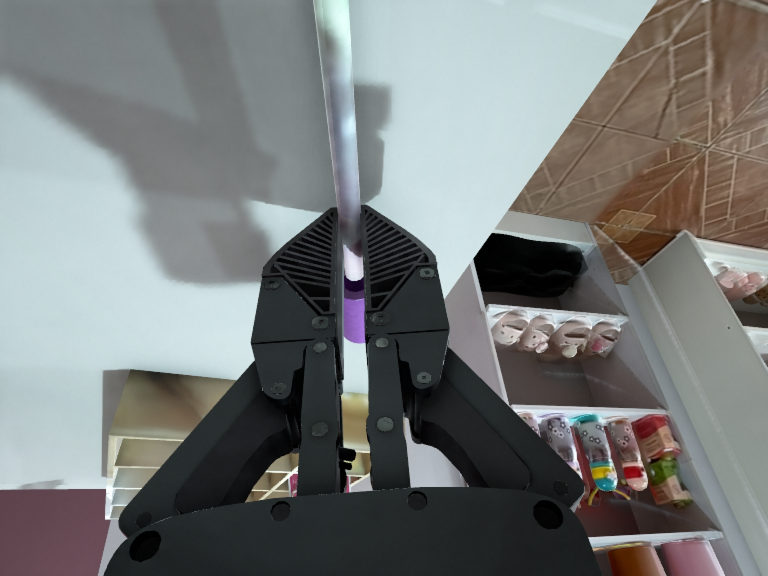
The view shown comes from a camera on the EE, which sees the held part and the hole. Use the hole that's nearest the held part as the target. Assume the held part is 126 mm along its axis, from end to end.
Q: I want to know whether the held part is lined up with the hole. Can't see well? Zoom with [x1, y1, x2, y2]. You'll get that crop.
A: [290, 220, 390, 320]
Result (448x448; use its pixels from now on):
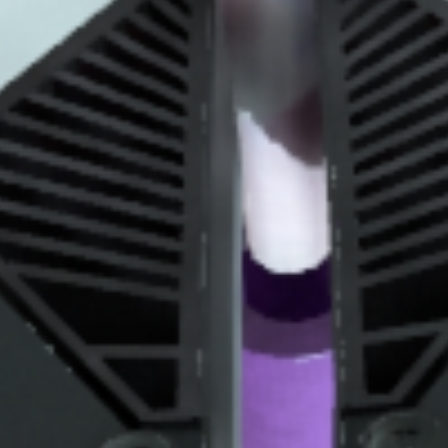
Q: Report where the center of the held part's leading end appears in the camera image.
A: (291, 249)
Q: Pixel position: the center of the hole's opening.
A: (293, 274)
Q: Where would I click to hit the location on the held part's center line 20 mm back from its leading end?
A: (280, 127)
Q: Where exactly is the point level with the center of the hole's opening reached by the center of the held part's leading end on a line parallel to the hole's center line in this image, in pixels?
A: (292, 254)
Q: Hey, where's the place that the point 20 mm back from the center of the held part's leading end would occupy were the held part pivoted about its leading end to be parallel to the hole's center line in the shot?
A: (278, 127)
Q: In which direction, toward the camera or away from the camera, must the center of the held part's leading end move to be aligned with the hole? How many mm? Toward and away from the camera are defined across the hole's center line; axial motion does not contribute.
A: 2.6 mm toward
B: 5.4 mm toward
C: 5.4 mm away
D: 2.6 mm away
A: A
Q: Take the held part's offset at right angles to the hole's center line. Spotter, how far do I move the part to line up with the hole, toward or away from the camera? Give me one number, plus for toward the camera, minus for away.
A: +2.6 mm
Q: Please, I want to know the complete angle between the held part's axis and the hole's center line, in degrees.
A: 1
